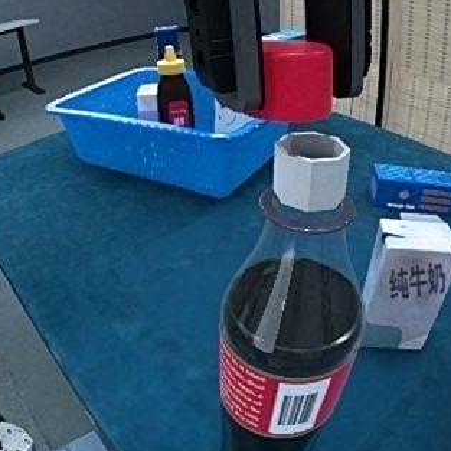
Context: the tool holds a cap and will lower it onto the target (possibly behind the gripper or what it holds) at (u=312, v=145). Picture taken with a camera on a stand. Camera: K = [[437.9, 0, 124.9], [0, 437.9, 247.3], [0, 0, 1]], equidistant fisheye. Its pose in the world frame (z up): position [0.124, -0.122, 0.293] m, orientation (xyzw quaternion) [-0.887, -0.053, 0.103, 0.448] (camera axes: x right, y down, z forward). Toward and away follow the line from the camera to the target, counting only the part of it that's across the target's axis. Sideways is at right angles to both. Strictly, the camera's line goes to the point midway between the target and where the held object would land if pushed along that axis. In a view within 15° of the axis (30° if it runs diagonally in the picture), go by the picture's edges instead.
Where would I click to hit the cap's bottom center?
(285, 107)

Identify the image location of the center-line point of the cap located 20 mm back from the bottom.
(283, 45)

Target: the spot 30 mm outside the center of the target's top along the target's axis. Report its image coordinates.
(315, 54)

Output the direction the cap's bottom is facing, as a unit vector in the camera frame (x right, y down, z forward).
[0.15, 0.83, 0.54]

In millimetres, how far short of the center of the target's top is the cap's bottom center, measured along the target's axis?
11.6 mm

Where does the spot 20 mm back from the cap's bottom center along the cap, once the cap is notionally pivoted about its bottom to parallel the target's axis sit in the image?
(285, 46)

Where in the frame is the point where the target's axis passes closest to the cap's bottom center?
(314, 111)

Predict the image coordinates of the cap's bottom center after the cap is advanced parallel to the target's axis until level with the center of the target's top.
(284, 141)

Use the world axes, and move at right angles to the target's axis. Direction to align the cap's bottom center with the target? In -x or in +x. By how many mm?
+x, 8.8 mm

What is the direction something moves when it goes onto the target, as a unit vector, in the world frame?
[0.00, 0.00, -1.00]

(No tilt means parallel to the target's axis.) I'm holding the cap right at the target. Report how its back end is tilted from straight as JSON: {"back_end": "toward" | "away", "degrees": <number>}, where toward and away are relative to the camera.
{"back_end": "away", "degrees": 2}

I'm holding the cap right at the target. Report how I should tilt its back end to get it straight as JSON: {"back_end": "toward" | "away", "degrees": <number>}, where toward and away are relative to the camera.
{"back_end": "toward", "degrees": 2}

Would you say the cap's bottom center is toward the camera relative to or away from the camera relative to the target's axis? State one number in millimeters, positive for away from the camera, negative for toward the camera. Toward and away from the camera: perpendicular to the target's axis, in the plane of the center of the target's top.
+1.8

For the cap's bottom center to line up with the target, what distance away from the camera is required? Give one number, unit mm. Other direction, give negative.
-1.8

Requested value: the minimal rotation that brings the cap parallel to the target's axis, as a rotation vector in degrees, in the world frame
[2, 1, 0]

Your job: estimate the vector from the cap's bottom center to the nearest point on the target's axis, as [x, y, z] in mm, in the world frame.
[8.8, -3.4, 0.0]
